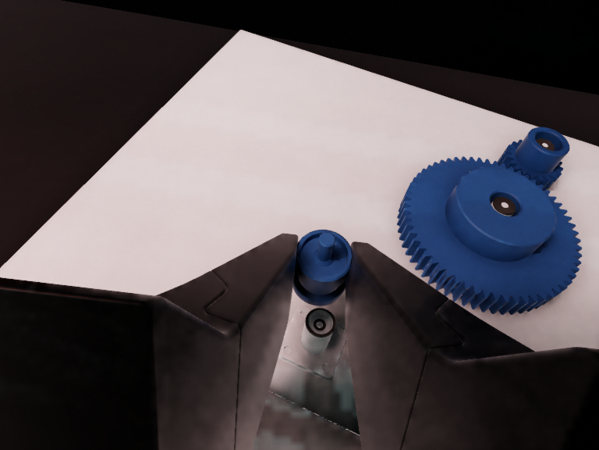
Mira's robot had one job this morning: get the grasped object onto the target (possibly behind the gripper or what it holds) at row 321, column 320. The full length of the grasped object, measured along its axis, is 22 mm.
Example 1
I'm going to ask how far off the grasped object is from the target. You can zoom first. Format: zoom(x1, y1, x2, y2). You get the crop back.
zoom(260, 240, 420, 400)
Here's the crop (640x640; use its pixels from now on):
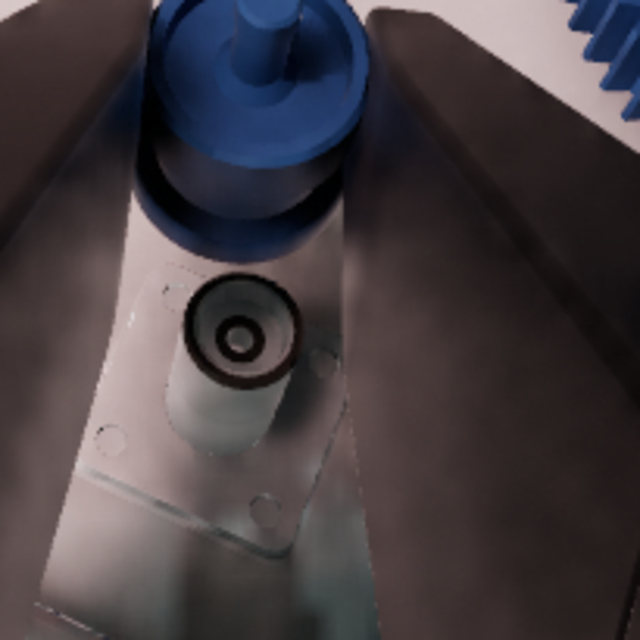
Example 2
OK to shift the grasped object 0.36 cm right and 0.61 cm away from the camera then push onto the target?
No. That move goes the wrong way. Tilt the grasped object's top 4° away from the camera, pivoting on its bottom. Shift the grasped object 0.36 cm right and 0.61 cm towards the camera. Then guide it straight on.
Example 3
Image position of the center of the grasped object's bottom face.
(236, 159)
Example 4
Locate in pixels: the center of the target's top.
(244, 327)
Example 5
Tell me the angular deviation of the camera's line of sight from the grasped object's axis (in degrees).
24
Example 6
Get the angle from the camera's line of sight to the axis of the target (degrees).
22
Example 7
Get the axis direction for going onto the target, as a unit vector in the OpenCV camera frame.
[-0.08, 0.56, 0.82]
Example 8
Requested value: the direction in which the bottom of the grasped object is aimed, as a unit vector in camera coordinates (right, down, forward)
[-0.04, 0.51, 0.86]
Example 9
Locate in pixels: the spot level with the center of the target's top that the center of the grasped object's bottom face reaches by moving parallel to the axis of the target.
(217, 233)
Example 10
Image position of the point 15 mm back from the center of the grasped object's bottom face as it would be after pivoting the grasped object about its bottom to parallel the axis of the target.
(267, 40)
